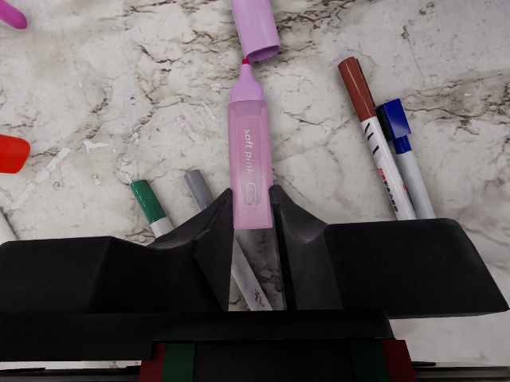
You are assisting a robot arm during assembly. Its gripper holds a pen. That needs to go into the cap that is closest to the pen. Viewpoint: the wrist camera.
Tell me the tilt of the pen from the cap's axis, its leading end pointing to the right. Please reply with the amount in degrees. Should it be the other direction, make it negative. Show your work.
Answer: Leading end at (245, 58)
50 mm back along its center line: (249, 134)
If it were straight, that would be at (265, 134)
The difference has a component of 15.1 px to the left
At about 1.57 px/mm, that's 15.1 / 1.57 = 9.6 mm
Its tail end leans asin(9.6 / 50) = 11° that way, so its leading end points to the right
So: 11

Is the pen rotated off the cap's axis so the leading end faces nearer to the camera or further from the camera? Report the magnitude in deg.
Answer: 9° further

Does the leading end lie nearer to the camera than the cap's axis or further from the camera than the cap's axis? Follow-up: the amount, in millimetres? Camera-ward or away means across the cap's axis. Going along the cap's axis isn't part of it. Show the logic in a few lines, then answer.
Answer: Leading end at (245, 58), cap at (263, 54)
Gap along the axis ≈ 0.5 mm
Pushed straight in, it lands at (245, 57)
Its miss has a component of 2.5 px nearer to the camera
Scale that way ≈ 0.76 px/mm
Offset = 2.5 / 0.76 = 3.3 mm
So: 3.3 mm nearer

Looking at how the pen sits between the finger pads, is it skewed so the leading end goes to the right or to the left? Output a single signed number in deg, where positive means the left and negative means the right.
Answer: 0

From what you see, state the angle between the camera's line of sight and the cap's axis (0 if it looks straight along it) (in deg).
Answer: 65

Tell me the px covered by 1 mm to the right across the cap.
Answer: 1.6

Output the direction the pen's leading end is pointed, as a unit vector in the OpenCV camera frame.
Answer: [-0.05, -1.00, 0.08]

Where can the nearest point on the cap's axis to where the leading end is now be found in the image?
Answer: (263, 54)
